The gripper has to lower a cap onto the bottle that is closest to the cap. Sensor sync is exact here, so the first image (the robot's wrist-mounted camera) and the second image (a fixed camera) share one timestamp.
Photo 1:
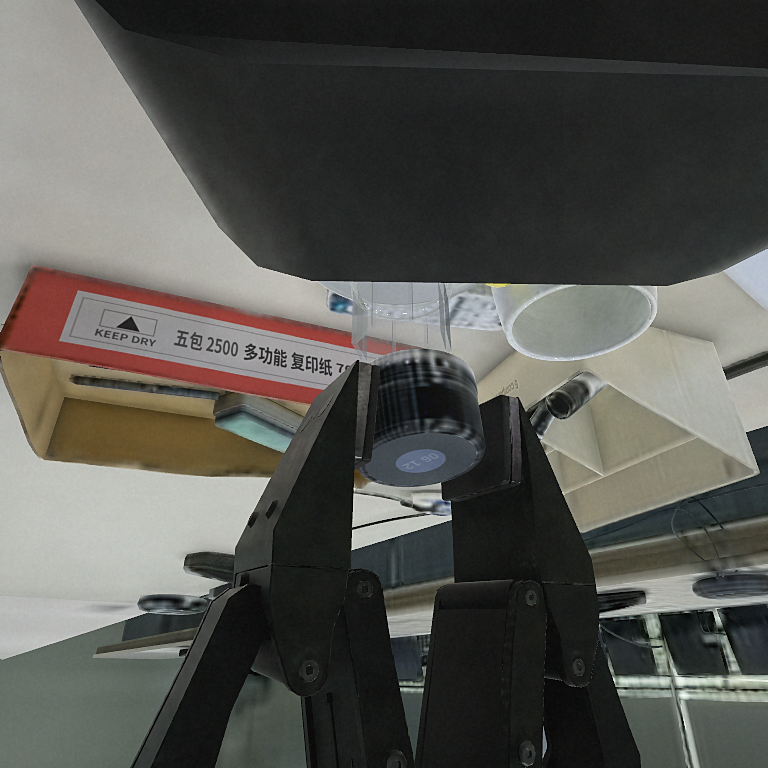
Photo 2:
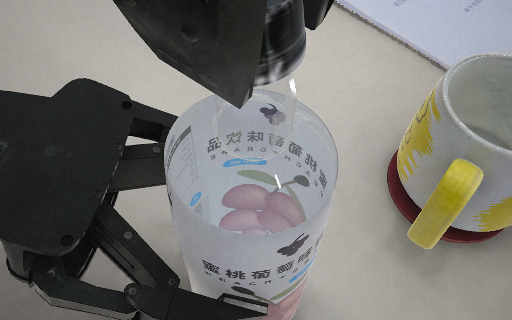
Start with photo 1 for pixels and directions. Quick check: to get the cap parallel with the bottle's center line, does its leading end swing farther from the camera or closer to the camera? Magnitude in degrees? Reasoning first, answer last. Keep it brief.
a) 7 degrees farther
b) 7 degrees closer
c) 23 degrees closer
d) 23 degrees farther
If it were straight, the cap would be seen about 63° from end-on
It's seen about 56° from end-on
Its tail end leans 63 - 56 = 7° closer to the camera, so its leading end points farther from the camera
=> b
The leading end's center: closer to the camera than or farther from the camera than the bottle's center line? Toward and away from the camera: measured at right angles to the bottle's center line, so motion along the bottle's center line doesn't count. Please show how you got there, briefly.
Photo 1: leading end at (410, 387), bottle at (401, 347)
Photo 2: leading end at (249, 51), bottle at (255, 88)
Let g be the gap along the axis, d the offset away from photo 1's camera, and s the offset to the right in photo 1
s ≈ 1.9 mm
In photo 1 it looks 10.0 mm out along the axis: 0.85 g + 0.52 d = 10.0
In photo 2 it looks -1.8 mm across the axis (right is positive): 1.0 d + 0.07 s = -1.8
Solving: g = 12.9 mm, d = -1.9 mm
=> Closer
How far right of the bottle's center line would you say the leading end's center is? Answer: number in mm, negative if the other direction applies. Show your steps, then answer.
Leading end at (410, 387), bottle at (401, 347)
Gap along the axis ≈ 12.9 mm
Pushed straight on, it lands at (409, 343)
Its miss has a component of 7.4 px right
Scale that way ≈ 3.86 px/mm
Offset = 7.4 / 3.86 = 1.9 mm
=> 1.9
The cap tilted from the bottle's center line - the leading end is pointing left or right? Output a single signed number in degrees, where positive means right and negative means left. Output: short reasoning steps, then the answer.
Leading end at (410, 387)
20 mm back along its center line: (420, 460)
If it were straight, that would be at (412, 465)
The difference has a component of 7.8 px right
At about 4.37 px/mm, that's 7.8 / 4.37 = 1.8 mm
Its tail end leans asin(1.8 / 20) = 5° that way, so its leading end points left
=> -5
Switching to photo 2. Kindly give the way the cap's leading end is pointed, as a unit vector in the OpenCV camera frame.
[0.09, 0.64, 0.76]
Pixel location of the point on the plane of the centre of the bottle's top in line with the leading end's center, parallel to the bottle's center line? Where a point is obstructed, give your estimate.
(249, 82)
